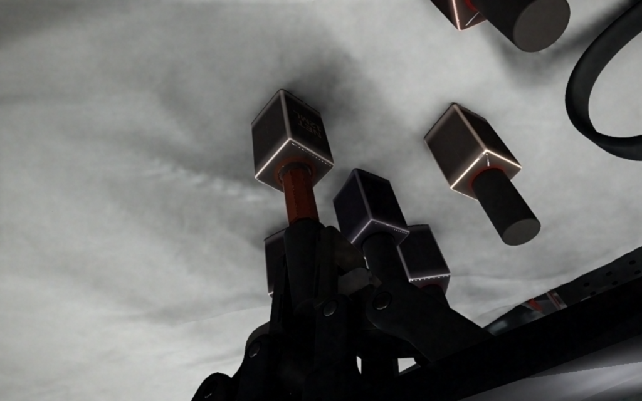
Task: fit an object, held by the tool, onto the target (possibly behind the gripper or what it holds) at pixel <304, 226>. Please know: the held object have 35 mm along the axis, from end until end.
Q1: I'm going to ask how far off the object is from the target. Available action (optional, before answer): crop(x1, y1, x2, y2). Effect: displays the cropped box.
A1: crop(220, 210, 330, 320)
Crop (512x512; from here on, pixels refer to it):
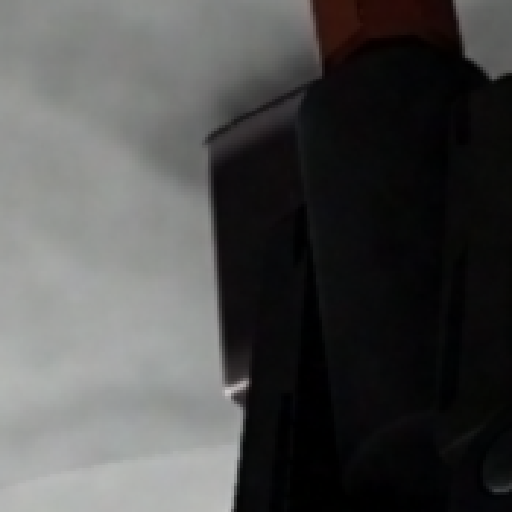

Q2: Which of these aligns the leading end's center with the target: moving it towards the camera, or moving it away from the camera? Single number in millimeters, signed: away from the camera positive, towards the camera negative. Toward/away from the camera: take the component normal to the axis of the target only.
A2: -2.9

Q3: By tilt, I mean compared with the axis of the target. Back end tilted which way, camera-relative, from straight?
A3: Away from the camera.

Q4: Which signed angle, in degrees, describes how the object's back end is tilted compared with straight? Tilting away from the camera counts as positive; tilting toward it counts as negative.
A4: +3°
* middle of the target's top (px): (392, 74)
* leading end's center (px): (396, 110)
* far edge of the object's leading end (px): (407, 173)
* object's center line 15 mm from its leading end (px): (421, 253)
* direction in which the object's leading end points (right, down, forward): [-0.15, -0.70, 0.70]
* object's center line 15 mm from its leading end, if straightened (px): (420, 248)
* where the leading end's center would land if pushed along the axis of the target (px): (394, 99)
